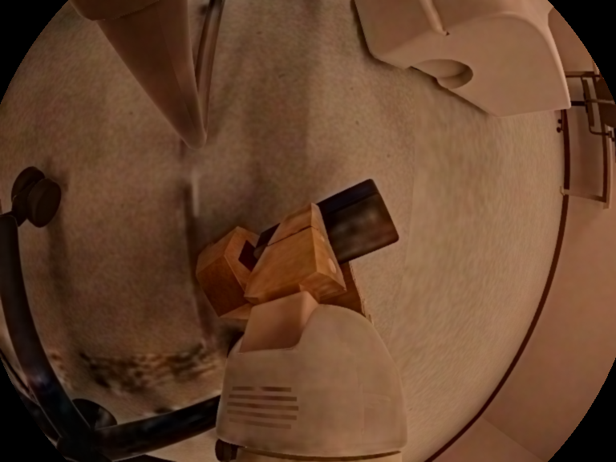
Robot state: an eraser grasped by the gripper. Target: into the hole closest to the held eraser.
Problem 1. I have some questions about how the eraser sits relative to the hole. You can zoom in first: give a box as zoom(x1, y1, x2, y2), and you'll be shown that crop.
zoom(230, 130, 470, 370)
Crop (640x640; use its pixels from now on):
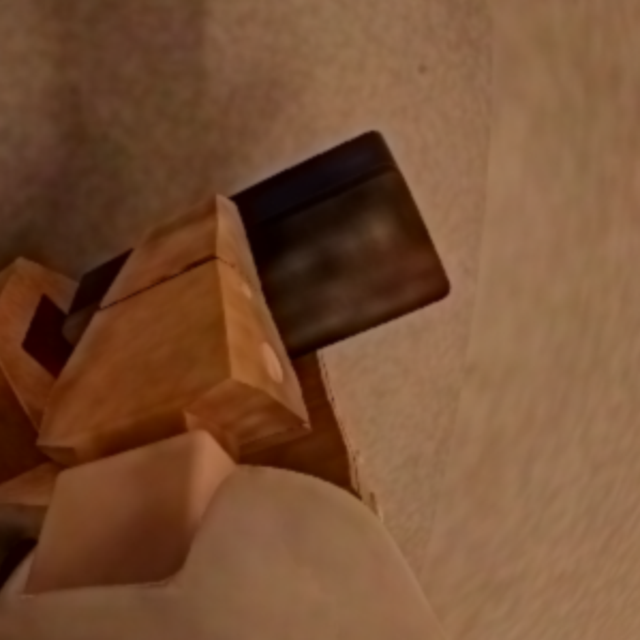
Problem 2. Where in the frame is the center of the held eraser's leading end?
(108, 348)
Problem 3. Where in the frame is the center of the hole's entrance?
(80, 363)
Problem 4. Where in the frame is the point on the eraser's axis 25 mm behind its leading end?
(163, 324)
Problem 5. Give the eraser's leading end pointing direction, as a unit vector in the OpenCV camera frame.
[-0.85, 0.40, 0.34]
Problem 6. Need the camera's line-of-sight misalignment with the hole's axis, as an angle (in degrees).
55
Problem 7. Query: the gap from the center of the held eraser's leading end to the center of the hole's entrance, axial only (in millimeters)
11.7
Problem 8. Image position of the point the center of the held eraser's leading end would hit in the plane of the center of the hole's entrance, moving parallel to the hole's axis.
(86, 361)
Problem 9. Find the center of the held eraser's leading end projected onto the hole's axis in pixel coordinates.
(103, 349)
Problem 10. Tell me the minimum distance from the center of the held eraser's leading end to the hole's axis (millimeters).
3.6
